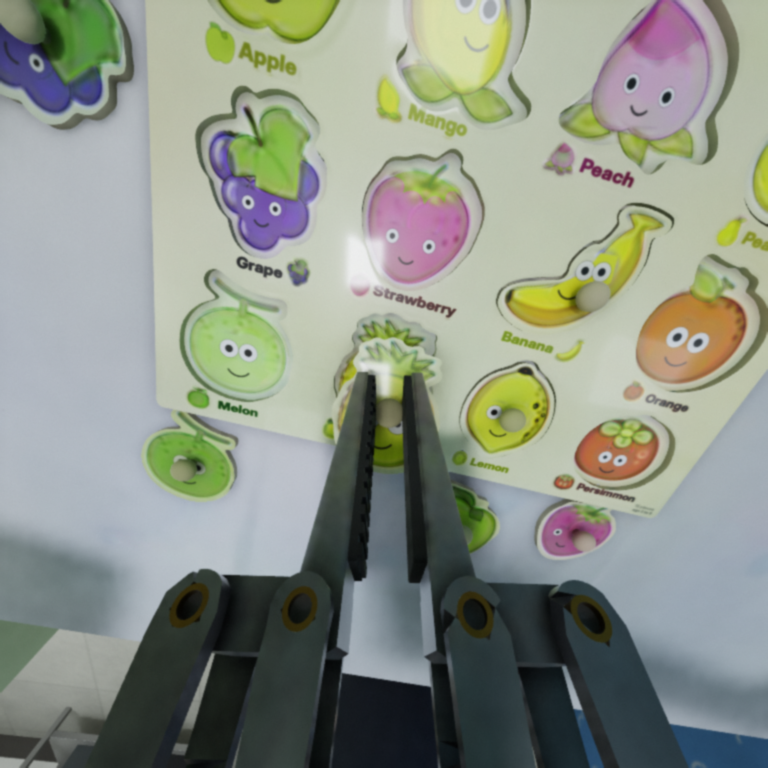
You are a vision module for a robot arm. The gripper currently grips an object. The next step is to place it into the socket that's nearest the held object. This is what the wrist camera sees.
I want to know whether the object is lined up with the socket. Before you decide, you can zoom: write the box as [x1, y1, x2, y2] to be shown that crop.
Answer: [290, 230, 570, 510]
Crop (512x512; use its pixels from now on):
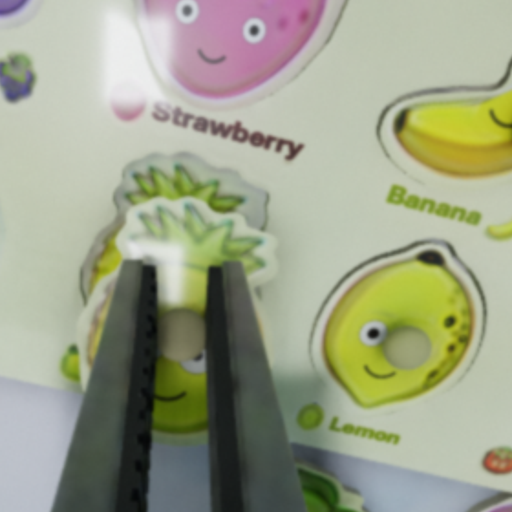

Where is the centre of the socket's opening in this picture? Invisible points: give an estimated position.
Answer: [176, 271]

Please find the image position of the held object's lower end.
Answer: [179, 321]

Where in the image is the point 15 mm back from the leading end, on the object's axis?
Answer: [179, 333]

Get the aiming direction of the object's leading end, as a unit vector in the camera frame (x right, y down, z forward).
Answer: [0.01, -0.09, 1.00]

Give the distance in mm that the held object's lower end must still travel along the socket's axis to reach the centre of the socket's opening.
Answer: 14 mm

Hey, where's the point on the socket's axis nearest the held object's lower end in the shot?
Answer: [177, 288]

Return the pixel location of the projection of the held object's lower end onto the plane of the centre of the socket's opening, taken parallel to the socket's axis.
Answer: [178, 301]

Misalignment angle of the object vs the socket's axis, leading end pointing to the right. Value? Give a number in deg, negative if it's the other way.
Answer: 0.2

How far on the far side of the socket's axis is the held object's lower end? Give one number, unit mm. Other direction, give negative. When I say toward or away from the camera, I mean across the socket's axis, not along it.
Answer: 9

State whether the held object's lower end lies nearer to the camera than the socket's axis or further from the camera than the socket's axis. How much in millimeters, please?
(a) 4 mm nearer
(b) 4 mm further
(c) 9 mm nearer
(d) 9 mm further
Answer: d

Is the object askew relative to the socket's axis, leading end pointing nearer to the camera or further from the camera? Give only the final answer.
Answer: further

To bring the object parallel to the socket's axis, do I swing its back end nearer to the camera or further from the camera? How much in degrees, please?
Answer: further, 13.2°
